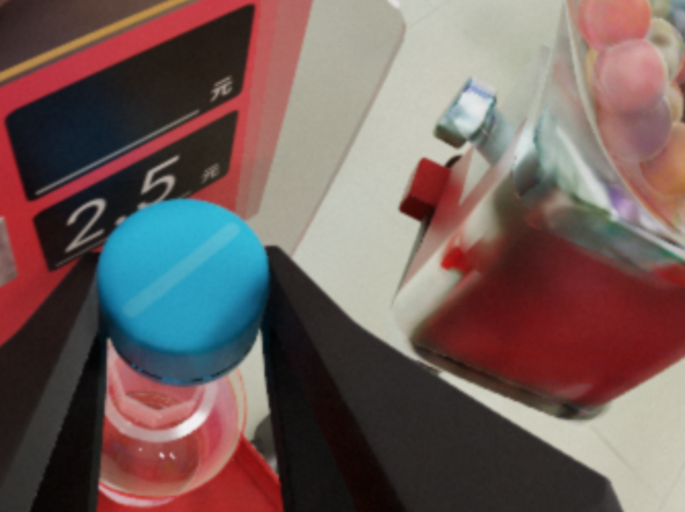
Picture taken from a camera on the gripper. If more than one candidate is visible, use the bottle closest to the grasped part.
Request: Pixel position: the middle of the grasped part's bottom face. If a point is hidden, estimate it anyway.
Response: (183, 313)
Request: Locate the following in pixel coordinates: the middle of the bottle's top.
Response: (160, 367)
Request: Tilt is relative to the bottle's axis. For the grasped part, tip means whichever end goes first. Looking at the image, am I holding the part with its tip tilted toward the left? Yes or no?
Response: No
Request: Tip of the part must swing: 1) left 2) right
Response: 1
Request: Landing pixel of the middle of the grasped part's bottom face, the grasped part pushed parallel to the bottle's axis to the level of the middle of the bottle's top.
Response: (172, 355)
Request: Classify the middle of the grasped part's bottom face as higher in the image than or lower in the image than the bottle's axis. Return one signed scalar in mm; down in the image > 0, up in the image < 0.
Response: -2.9
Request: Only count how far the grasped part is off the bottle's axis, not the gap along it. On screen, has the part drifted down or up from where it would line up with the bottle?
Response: Up
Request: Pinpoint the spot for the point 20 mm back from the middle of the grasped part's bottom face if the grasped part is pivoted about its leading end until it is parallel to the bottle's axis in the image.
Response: (193, 274)
